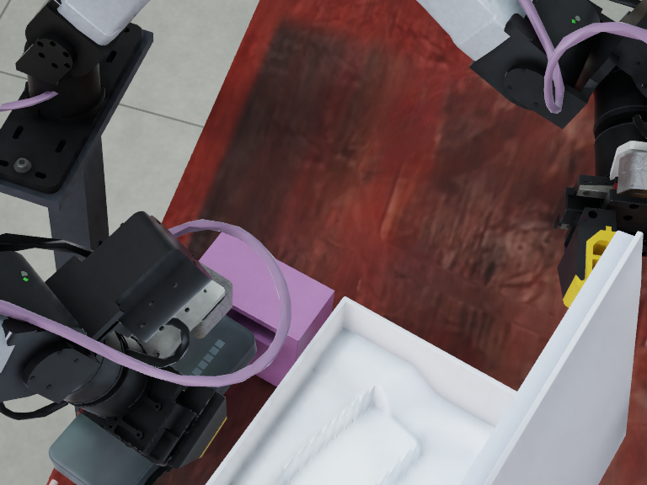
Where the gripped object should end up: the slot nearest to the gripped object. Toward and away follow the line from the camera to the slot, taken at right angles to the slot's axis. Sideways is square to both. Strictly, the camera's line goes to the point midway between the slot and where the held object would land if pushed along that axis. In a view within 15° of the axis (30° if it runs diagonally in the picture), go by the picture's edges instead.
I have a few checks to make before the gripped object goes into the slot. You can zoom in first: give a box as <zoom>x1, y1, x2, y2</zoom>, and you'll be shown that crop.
<zoom>30, 185, 330, 485</zoom>
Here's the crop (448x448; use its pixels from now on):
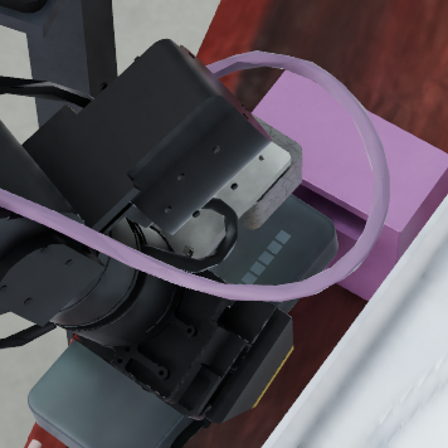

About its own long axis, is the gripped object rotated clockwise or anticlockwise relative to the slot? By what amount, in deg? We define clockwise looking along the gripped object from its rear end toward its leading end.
3° anticlockwise

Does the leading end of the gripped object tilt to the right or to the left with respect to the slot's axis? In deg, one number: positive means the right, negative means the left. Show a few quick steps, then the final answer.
Leading end at (289,199)
50 mm back along its center line: (228,272)
If it were straight, that would be at (235,271)
The difference has a component of 5.1 px to the left
At about 2.0 px/mm, that's 5.1 / 2.0 = 2.6 mm
Its rear end leans asin(2.6 / 50) = 3° that way, so its leading end points to the right
So: 3

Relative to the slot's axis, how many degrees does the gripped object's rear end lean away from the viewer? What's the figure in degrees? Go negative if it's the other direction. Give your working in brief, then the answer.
If it were straight, the gripped object would be seen about 63° from end-on
It's seen about 72° from end-on
Its rear end leans 72 - 63 = 9° away from the viewer, so its leading end points toward the viewer
So: 9

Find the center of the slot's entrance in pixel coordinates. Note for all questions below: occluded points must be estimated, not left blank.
(310,202)

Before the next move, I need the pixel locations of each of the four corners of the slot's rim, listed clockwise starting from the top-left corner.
(252,157), (370,222), (368,247), (252,182)

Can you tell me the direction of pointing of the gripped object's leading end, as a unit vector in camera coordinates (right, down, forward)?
[0.59, -0.71, 0.39]

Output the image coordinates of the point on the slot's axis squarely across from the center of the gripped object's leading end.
(303,212)

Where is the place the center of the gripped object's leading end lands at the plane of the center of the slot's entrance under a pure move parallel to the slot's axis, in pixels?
(297,189)
